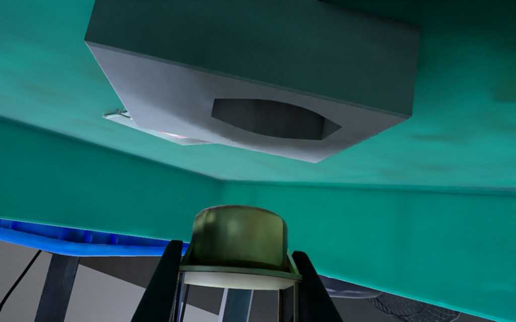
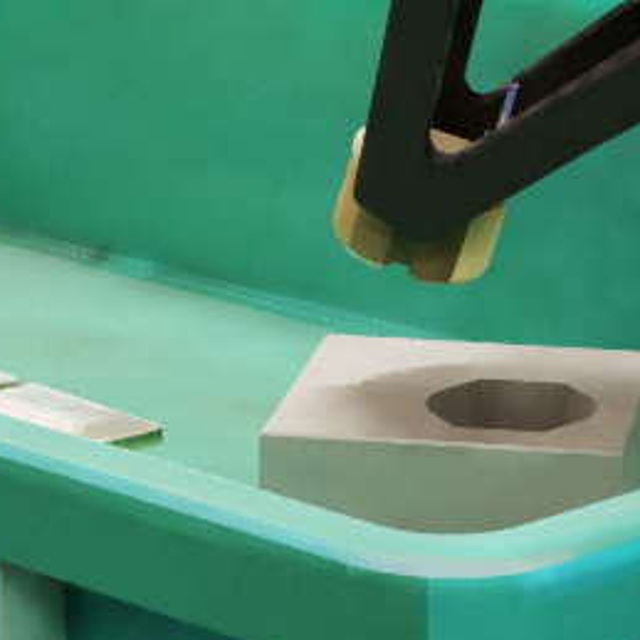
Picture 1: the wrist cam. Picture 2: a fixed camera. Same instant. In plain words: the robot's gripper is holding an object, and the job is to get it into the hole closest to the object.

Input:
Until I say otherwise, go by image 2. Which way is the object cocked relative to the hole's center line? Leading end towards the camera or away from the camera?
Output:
away
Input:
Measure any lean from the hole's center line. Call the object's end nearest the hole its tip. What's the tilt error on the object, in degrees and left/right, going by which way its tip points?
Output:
16° left
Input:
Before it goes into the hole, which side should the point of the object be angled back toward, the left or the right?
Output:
It should be angled back toward the right.
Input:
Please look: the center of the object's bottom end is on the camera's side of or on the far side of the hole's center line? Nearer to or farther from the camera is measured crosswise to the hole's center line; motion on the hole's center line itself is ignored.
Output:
far side
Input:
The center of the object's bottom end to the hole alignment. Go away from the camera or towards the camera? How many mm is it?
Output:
4.1 mm towards
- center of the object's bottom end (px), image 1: (240, 217)
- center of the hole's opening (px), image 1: (273, 121)
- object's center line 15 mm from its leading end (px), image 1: (236, 272)
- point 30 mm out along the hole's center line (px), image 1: (252, 244)
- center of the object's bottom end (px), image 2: (405, 256)
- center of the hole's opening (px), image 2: (511, 404)
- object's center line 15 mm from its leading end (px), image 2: (431, 173)
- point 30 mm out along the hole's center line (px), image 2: (515, 227)
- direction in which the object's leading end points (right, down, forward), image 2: [-0.27, 0.89, 0.37]
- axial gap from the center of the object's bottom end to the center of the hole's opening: 23.7 mm
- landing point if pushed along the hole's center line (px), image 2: (403, 395)
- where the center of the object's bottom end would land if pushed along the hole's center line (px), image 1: (254, 136)
